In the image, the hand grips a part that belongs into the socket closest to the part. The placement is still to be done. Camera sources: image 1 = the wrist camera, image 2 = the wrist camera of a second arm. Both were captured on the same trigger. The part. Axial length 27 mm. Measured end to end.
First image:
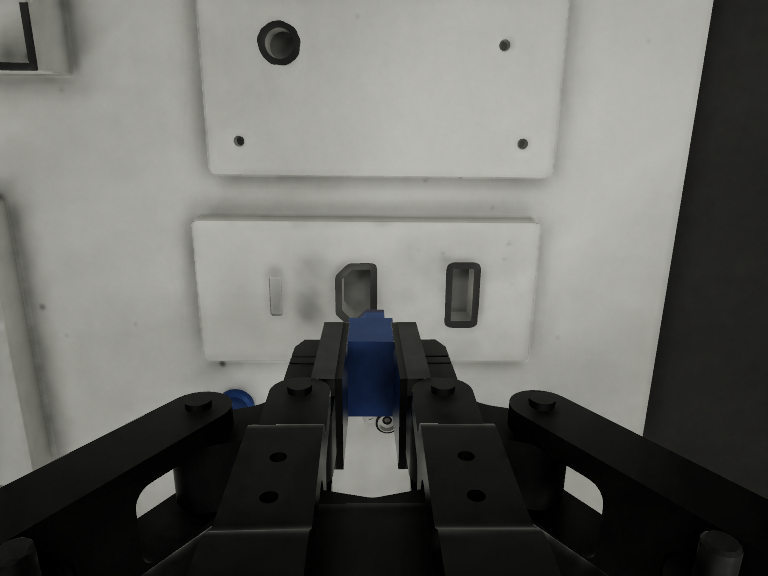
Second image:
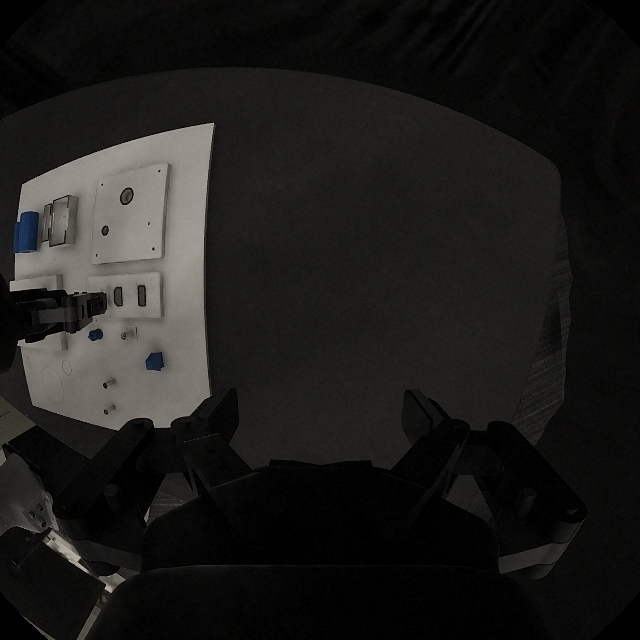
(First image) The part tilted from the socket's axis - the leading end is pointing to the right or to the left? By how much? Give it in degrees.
0°
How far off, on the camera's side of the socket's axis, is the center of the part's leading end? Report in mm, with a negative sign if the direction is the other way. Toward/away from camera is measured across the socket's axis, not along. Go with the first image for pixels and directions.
-2.6
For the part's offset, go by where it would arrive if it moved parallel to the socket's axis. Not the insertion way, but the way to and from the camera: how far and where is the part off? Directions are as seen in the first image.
2.6 mm too far from the camera
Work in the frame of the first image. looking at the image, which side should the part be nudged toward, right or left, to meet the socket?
left
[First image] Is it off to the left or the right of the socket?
right
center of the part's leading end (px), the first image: [370, 337]
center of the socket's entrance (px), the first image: [356, 295]
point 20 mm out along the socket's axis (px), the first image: [354, 315]
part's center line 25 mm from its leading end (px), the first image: [370, 376]
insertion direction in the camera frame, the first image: [-0.02, -0.30, 0.95]
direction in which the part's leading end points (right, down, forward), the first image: [-0.02, -0.32, 0.95]
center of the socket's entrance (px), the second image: [118, 296]
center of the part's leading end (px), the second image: [104, 301]
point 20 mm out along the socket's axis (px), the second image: [107, 297]
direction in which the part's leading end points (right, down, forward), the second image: [0.00, -0.16, 0.99]
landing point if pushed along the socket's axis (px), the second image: [121, 299]
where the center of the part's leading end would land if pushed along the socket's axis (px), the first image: [370, 303]
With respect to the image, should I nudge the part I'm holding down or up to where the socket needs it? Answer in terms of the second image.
up
